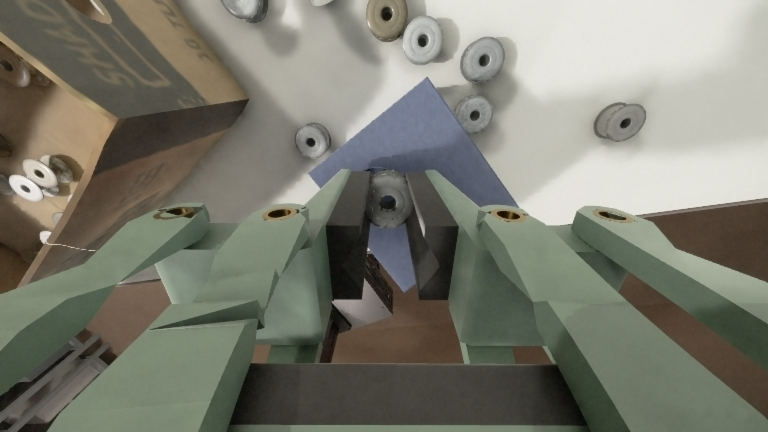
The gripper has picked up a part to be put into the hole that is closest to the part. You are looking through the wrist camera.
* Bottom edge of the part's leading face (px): x=387, y=219
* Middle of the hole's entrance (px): x=376, y=195
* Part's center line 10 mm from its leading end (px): x=388, y=201
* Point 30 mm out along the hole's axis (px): x=374, y=199
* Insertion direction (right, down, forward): [-0.01, -0.14, 0.99]
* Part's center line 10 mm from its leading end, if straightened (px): x=388, y=196
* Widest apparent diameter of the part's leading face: 51 px
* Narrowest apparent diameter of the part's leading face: 49 px
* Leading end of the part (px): x=387, y=195
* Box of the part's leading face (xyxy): [362, 169, 413, 218]
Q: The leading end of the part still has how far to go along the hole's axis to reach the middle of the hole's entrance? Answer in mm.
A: Can't tell exactly when looking along the axis: roughly 0 to 13 mm. A side view would settle it.
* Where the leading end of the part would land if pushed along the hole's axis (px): x=387, y=194
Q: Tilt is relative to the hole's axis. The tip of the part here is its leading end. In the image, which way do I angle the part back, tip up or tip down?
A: Tip down
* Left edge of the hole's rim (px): x=348, y=195
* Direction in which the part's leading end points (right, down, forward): [0.01, -0.33, 0.94]
